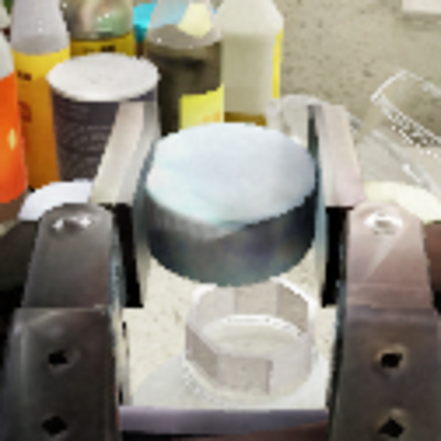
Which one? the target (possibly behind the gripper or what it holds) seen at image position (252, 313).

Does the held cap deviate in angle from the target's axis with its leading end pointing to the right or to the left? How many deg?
0°
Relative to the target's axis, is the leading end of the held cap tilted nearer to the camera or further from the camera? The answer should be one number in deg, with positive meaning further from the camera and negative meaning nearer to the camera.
5
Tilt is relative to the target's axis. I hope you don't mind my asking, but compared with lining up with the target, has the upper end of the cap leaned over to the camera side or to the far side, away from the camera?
Camera side
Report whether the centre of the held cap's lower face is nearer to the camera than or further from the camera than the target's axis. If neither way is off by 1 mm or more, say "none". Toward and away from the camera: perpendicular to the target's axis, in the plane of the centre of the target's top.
further
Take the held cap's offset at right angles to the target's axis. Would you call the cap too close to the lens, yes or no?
No
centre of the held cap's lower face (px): [228, 228]
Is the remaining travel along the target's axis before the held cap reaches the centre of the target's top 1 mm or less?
no
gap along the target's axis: 19.7 mm
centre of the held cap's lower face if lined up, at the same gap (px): [254, 235]
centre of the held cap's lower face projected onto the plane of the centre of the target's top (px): [228, 305]
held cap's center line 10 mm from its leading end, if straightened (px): [228, 184]
